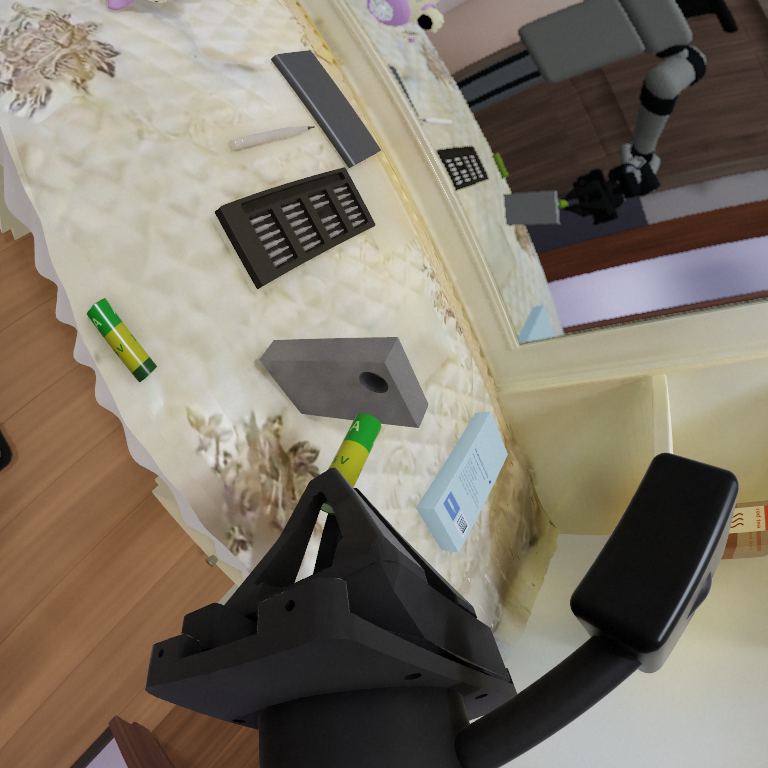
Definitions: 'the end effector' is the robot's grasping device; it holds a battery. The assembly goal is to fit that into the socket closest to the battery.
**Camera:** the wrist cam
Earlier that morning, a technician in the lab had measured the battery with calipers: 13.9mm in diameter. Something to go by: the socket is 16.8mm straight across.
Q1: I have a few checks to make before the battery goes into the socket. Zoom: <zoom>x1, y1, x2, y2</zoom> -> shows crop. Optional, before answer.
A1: <zoom>280, 320, 450, 490</zoom>
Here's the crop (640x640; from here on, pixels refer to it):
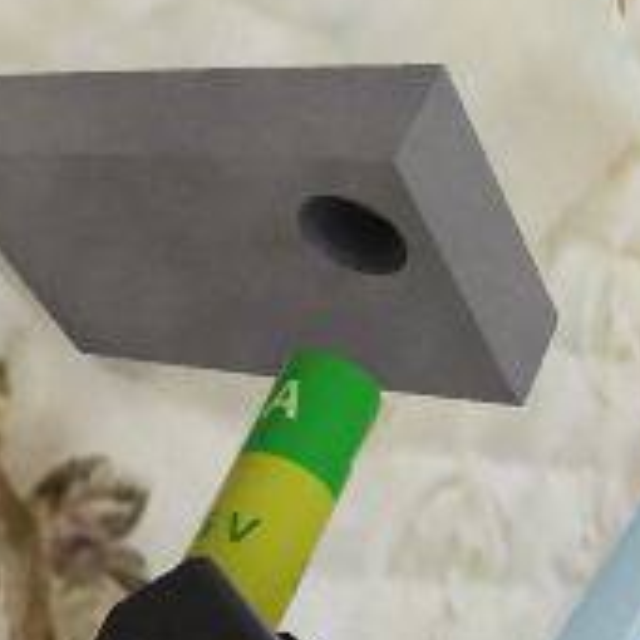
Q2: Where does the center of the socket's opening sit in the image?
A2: (352, 236)
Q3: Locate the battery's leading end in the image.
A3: (336, 379)
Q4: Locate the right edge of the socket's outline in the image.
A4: (406, 263)
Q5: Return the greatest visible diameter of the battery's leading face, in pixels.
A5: 107 px
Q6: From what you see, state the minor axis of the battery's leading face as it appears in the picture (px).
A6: 59 px
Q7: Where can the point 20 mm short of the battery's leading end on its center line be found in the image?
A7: (277, 499)
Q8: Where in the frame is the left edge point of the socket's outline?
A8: (298, 209)
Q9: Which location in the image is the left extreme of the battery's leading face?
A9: (288, 355)
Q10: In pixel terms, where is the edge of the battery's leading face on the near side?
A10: (351, 352)
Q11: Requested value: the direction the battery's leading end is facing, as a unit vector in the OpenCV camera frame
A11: [0.35, -0.69, 0.64]
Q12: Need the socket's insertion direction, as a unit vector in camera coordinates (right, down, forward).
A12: [0.37, -0.75, 0.55]
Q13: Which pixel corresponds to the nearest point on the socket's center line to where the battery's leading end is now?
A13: (286, 363)
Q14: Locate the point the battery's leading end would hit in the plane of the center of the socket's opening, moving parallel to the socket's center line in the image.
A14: (400, 249)
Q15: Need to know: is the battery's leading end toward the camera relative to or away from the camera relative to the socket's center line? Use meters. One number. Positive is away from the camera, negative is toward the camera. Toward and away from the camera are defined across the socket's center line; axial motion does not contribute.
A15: -0.0025
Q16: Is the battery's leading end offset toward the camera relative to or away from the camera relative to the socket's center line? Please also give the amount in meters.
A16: toward, 0.0025 m
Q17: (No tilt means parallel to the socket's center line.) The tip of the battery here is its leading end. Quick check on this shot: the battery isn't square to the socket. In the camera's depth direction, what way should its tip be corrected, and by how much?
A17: Toward the camera, 6.4°
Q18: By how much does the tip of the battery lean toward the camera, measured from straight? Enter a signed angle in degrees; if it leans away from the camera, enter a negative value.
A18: -6.4°
